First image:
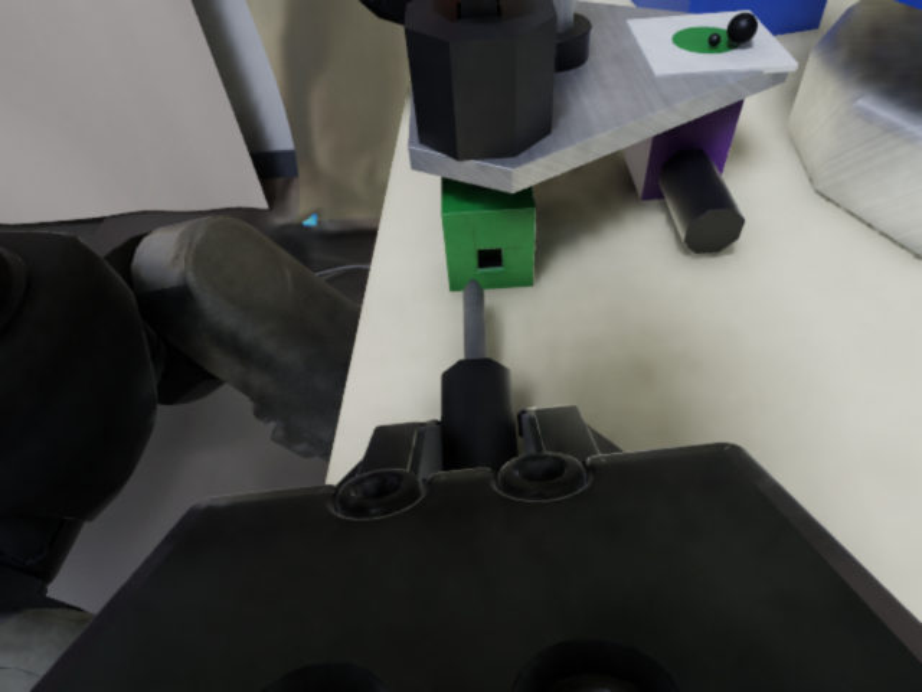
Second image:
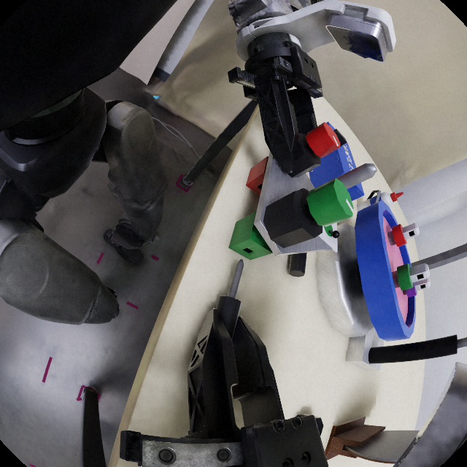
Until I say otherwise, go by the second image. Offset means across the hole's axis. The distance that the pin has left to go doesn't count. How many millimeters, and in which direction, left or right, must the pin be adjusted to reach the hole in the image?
2.8 mm, right
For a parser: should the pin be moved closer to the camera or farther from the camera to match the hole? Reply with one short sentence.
It should be moved farther from the camera.
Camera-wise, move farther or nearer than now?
Farther
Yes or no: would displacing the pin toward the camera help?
No
